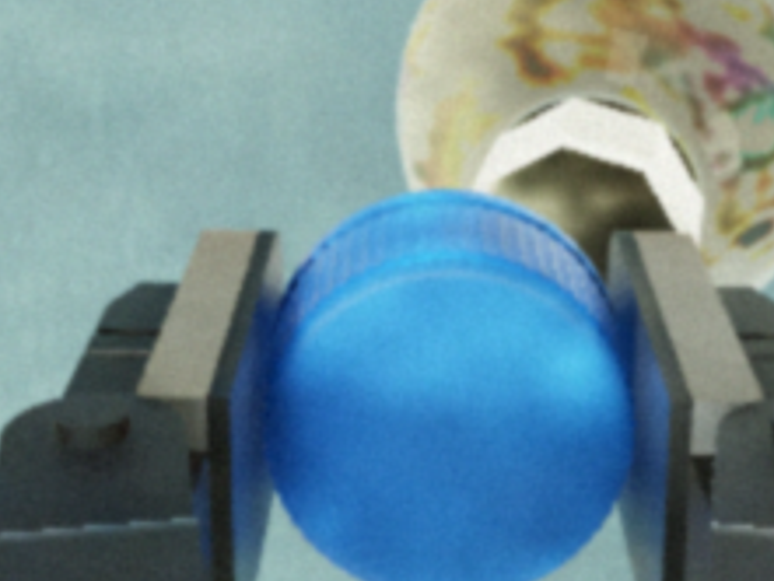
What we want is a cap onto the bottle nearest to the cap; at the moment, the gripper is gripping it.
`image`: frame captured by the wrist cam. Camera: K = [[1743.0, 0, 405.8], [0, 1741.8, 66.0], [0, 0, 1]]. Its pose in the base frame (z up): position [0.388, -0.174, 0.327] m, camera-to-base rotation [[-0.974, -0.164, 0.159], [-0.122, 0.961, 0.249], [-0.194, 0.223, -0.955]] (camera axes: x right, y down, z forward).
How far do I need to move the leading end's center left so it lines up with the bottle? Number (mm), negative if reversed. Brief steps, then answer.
Leading end at (445, 354), bottle at (573, 250)
Gap along the axis ≈ 28.8 mm
Pushed straight on, it lands at (492, 249)
Its miss has a component of 76.2 px left
Scale that way ≈ 9.7 px/mm
Offset = 76.2 / 9.7 = 7.9 mm
Answer: -7.9
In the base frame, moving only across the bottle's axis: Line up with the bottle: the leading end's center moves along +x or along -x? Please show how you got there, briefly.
Move right ≈ 7.9 mm, along [-0.98, 0.20, 0.00]
Move farther from the camera ≈ -3.1 mm, along [0.20, 0.98, 0.00]
x: 7.9 × -0.98 + -3.1 × 0.2 = -8.4 mm
Answer: -x
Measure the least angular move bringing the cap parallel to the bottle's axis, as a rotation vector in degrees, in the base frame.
[-3, 11, 0]
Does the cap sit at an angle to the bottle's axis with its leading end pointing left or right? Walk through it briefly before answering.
Leading end at (445, 354)
10 mm back along its center line: (447, 398)
If it were straight, that would be at (424, 400)
The difference has a component of 20.7 px right
At about 12.12 px/mm, that's 20.7 / 12.12 = 1.7 mm
Its back end leans asin(1.7 / 10) = 10° that way, so its leading end points left
Answer: left
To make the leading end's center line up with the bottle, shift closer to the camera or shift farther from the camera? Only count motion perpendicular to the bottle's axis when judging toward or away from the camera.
closer
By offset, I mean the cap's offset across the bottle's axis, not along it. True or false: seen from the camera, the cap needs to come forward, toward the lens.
True
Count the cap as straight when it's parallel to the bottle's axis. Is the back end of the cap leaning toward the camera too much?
Yes
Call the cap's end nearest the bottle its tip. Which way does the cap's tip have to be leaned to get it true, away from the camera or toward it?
Toward
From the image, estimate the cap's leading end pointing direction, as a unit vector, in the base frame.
[0.19, 0.05, -0.98]
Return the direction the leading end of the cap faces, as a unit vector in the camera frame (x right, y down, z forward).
[0.00, -0.20, 0.98]
